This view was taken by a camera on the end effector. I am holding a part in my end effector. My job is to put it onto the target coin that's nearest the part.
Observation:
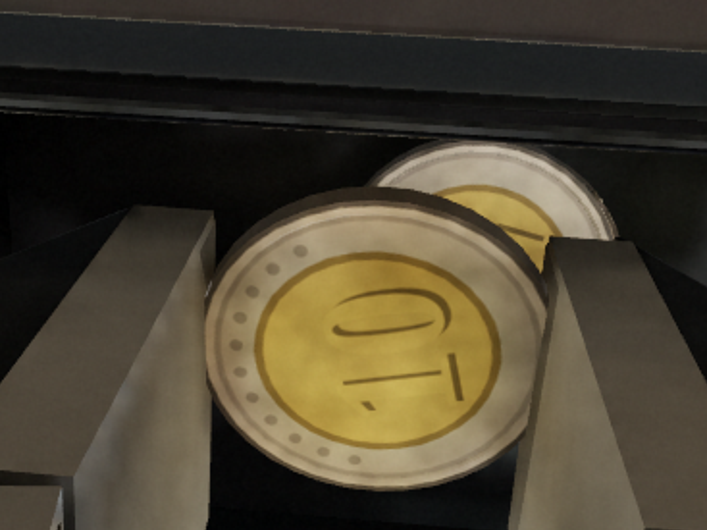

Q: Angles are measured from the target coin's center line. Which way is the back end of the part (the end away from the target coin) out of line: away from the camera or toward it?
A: Away from the camera

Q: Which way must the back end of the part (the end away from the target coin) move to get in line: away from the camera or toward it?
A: Toward it

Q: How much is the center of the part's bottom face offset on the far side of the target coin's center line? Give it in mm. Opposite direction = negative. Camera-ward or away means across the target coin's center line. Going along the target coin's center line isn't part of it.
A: -4.3

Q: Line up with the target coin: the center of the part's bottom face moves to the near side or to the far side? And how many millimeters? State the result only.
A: Far side, 4.3 mm

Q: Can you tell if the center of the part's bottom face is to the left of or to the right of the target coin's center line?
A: Left

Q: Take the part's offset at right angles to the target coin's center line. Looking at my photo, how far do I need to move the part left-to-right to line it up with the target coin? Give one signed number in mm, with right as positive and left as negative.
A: +8.2 mm

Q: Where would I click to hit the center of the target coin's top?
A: [473, 276]

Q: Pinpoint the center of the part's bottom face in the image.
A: [377, 341]

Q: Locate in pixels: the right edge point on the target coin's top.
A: [618, 273]

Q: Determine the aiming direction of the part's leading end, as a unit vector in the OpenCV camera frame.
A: [0.09, -0.53, 0.84]

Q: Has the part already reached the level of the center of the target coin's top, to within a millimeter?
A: No

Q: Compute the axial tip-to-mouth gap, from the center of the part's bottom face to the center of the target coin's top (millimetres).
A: 22.5 mm

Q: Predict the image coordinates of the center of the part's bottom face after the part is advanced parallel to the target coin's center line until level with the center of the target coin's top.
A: [385, 237]
